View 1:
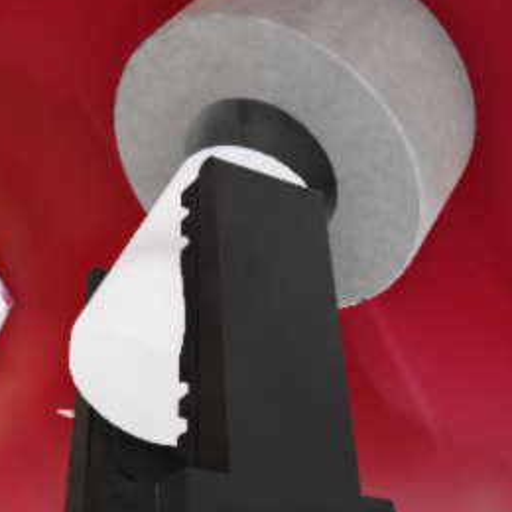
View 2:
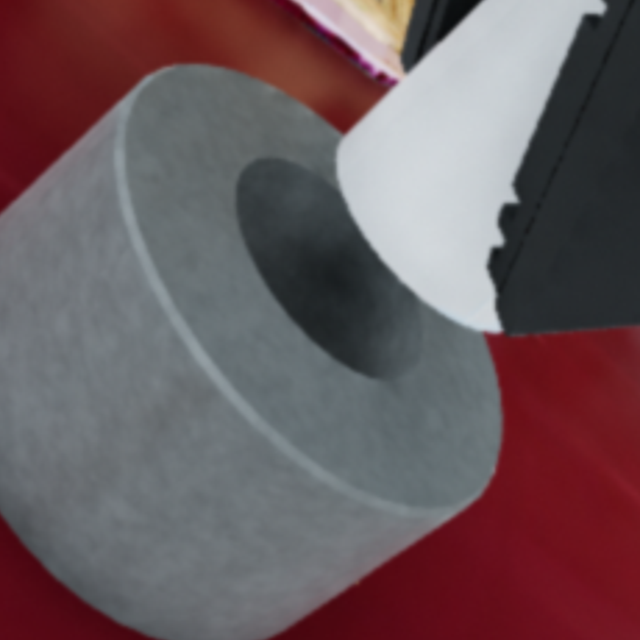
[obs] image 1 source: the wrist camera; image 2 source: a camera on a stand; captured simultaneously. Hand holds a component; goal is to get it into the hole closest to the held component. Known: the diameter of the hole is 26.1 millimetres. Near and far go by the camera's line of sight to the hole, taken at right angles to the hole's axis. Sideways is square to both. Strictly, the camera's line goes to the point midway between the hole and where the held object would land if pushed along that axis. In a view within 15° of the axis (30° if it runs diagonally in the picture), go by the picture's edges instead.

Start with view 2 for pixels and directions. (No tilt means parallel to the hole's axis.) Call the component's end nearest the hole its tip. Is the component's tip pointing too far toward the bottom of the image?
Yes
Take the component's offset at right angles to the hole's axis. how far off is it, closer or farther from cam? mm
closer, 5 mm
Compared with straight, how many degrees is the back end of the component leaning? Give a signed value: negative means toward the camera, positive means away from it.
-4.8°
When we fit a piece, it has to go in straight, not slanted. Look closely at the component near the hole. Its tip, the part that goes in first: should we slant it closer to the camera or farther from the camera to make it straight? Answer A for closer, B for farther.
A
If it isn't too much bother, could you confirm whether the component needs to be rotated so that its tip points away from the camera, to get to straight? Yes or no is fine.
No
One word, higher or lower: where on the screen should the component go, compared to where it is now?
higher
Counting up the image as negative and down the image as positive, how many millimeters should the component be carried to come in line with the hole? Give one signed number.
-3 mm
